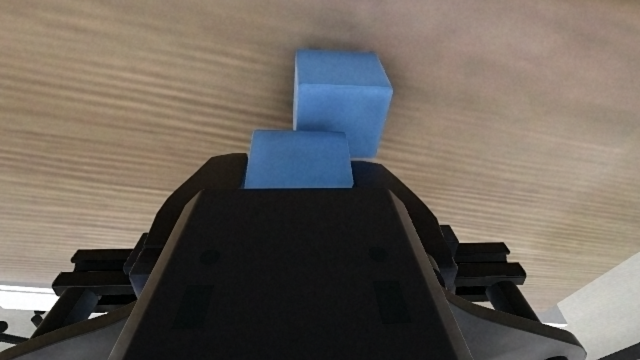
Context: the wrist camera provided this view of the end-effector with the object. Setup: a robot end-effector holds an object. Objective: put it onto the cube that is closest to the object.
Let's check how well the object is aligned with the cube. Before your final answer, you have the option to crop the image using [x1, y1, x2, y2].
[180, 30, 450, 300]
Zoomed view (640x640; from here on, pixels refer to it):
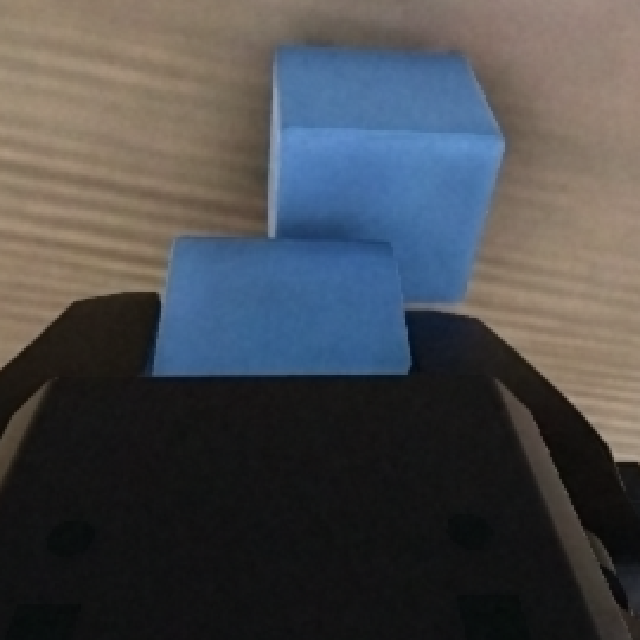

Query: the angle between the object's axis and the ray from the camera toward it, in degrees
45

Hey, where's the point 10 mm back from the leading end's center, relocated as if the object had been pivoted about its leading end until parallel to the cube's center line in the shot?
(282, 363)

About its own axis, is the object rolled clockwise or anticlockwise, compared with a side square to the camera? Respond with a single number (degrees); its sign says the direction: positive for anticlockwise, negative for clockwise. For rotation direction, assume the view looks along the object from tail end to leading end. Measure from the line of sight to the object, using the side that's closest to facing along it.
-2

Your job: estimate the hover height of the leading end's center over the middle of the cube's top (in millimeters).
4.3

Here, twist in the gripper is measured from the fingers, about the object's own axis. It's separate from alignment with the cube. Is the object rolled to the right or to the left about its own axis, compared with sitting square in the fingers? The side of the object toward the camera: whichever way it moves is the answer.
right

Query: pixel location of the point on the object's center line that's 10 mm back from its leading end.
(282, 365)

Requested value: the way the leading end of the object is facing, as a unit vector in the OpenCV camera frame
[-0.05, -0.74, 0.67]

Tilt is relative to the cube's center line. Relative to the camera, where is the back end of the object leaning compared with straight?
Away from the camera

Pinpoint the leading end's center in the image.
(281, 314)

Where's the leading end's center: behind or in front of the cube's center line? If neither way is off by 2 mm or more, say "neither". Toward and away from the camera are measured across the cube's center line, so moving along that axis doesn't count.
behind

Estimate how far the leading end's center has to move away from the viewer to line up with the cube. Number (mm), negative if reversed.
-10.1

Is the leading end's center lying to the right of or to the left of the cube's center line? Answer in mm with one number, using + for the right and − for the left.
-15.1

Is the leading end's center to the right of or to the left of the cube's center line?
left

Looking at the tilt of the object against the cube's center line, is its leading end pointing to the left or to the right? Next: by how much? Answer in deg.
1° right

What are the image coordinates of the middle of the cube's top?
(381, 230)
